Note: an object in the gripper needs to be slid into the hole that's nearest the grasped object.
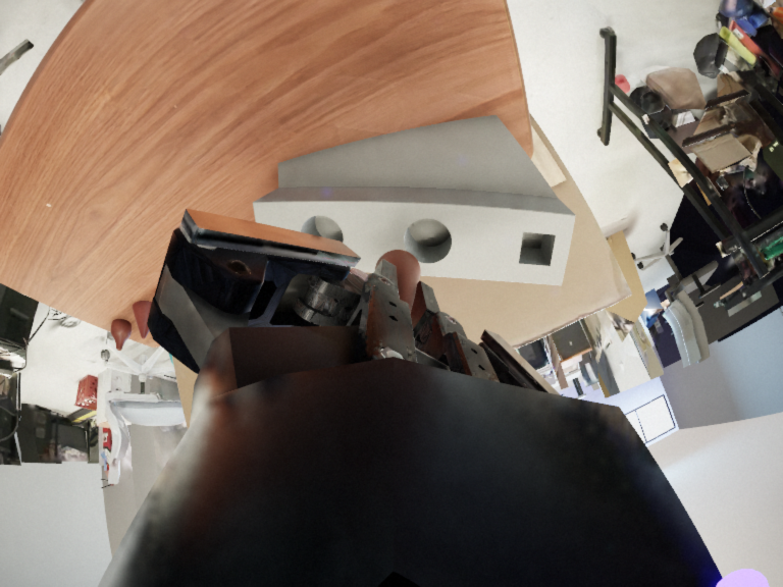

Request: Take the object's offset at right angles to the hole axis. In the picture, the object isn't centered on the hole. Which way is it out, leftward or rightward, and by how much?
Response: Leftward, 12.2 mm

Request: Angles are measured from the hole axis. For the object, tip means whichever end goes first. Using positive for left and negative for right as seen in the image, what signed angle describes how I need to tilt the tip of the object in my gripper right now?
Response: -7°

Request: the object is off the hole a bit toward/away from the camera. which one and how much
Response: away, 8.0 mm

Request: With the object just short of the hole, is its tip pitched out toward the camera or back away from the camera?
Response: Back away from the camera

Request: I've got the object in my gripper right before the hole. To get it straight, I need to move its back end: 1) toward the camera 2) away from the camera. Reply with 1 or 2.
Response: 2

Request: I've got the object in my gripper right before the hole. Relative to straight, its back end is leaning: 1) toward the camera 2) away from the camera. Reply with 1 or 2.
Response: 1
